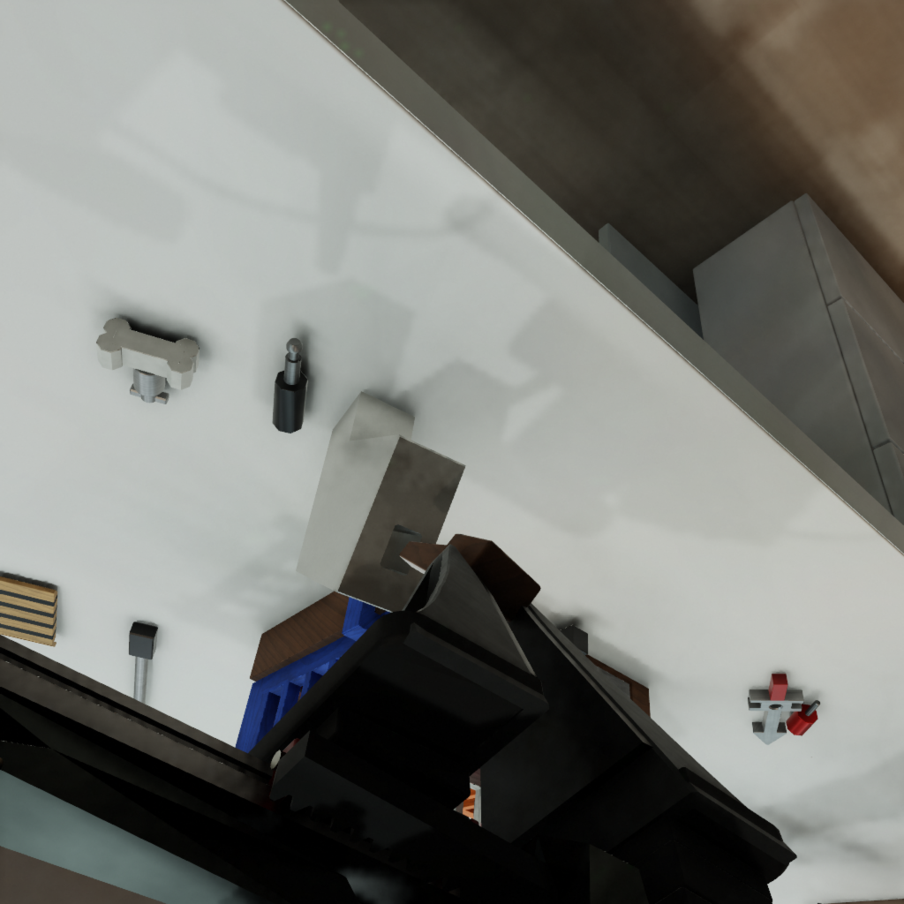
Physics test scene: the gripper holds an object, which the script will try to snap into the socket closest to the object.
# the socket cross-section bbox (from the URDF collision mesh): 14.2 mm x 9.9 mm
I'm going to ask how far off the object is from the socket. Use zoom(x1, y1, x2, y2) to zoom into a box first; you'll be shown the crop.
zoom(320, 480, 460, 620)
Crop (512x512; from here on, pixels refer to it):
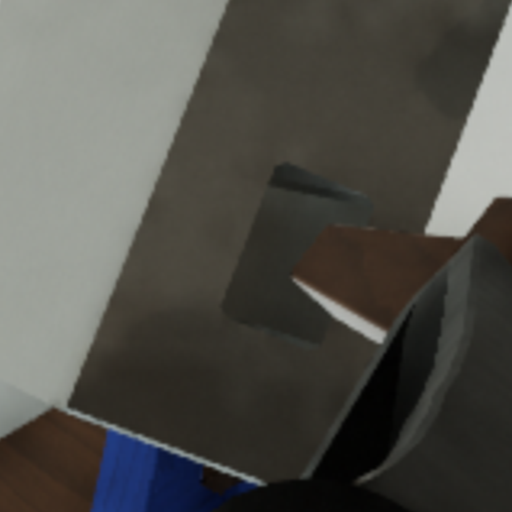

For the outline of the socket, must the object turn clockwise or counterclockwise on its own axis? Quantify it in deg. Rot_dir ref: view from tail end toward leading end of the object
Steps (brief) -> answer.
Across its leading end, its midline runs from (311, 298) to (355, 242)
Matched to the socket, that would run from (320, 303) to (346, 236)
So it's rolled about 18° clockwise
Answer: 18° counterclockwise

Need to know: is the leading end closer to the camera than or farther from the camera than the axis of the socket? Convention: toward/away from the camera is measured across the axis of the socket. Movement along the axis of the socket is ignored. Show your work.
Leading end at (333, 270), socket at (298, 256)
Gap along the axis ≈ 18.4 mm
Pushed straight in, it lands at (259, 250)
Its miss has a component of 38.4 px closer to the camera
Scale that way ≈ 10.9 px/mm
Offset = 38.4 / 10.9 = 3.5 mm
Answer: Closer

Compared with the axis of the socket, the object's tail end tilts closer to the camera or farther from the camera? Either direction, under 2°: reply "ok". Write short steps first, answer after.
Leading end at (333, 270)
10 mm back along its center line: (378, 284)
If it were straight, that would be at (378, 282)
The difference has a component of 1.1 px farther from the camera
At about 12.0 px/mm, that's 1.1 / 12.0 = 0.1 mm
Its tail end leans asin(0.1 / 10) = 1° that way, so its leading end points closer to the camera
Answer: ok
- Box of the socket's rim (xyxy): [217, 158, 377, 353]
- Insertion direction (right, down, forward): [-0.39, 0.02, 0.92]
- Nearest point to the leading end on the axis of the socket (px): (374, 276)
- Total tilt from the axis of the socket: 1°
